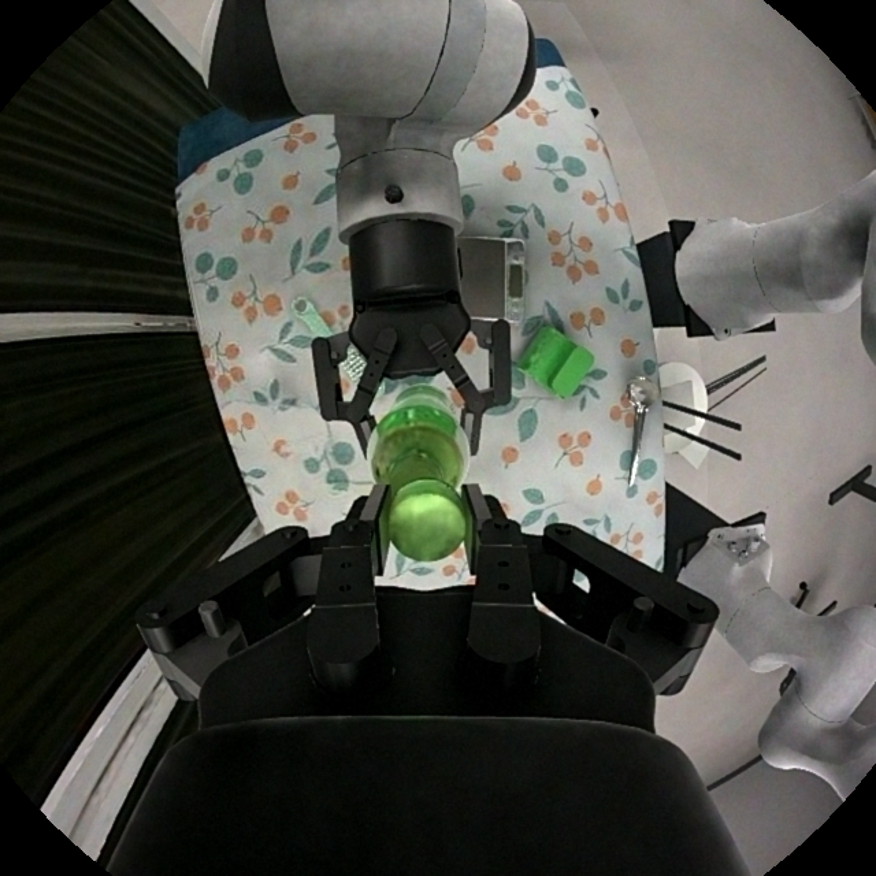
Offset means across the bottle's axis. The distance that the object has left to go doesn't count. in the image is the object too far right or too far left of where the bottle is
too far right
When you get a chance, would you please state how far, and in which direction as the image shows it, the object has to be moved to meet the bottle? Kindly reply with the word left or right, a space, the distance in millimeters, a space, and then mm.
left 5.8 mm
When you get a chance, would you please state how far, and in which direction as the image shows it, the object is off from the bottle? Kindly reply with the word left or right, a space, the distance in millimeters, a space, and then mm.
right 5.8 mm
